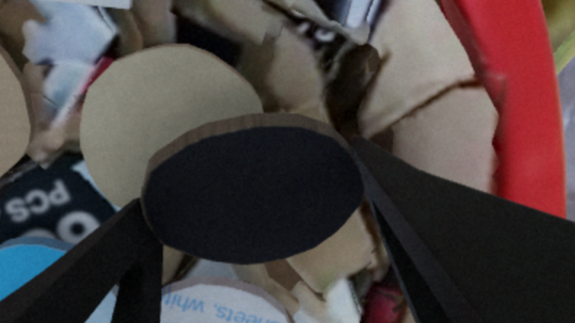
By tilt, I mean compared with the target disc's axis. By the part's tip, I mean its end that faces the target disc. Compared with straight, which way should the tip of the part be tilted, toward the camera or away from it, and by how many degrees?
Away from the camera, 20.2°
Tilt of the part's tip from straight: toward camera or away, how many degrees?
Toward, 20.2°
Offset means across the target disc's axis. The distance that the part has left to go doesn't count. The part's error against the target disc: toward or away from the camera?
Toward
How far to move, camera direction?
4.3 mm away from the camera.
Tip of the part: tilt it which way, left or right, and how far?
5.9° to the right
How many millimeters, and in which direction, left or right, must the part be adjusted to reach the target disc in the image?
24.1 mm, left
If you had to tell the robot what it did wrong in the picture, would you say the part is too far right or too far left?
I'd say it's too far right.
